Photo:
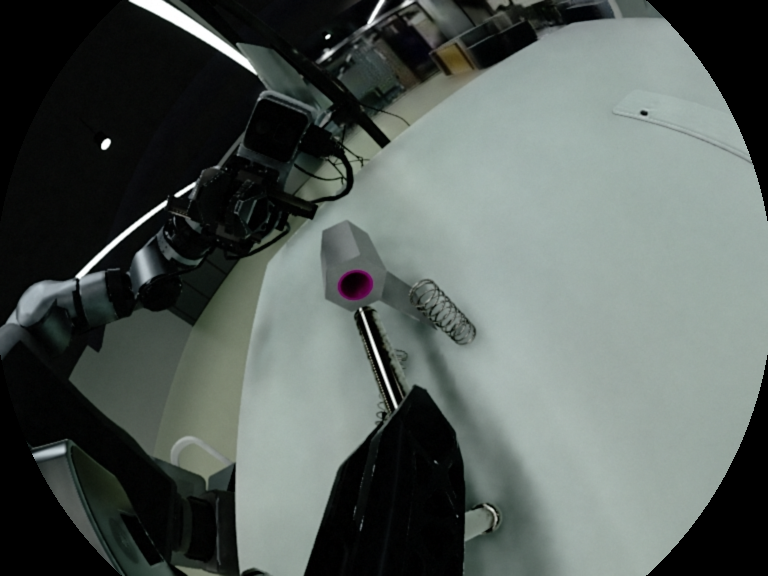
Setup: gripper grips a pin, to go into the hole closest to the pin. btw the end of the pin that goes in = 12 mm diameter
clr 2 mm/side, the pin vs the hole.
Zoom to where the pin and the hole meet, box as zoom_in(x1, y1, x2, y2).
zoom_in(250, 220, 430, 400)
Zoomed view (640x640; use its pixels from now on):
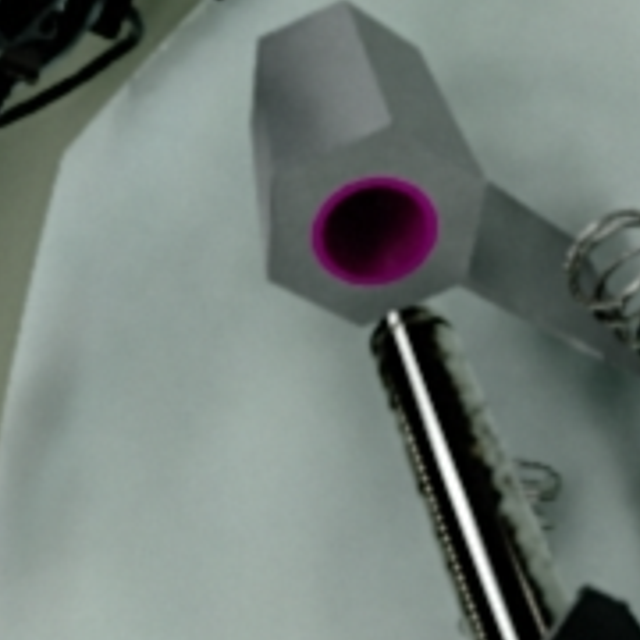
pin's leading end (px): (409, 334)
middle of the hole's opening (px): (375, 233)
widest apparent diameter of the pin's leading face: 86 px
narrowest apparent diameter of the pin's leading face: 57 px
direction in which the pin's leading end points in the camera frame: [-0.31, -0.63, 0.71]
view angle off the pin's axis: 48 degrees
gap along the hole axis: 15 mm
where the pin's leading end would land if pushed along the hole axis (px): (391, 274)
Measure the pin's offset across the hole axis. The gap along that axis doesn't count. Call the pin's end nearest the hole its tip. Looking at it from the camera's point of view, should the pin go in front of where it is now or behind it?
front
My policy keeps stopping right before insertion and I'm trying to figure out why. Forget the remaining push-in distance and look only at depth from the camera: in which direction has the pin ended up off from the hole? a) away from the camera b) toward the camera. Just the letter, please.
a
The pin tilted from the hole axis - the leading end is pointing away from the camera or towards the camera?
towards
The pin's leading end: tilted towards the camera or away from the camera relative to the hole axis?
towards
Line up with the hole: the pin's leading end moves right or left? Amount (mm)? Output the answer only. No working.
1 mm left
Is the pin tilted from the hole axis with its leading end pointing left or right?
left
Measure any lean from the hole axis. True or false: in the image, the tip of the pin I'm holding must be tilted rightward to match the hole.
True
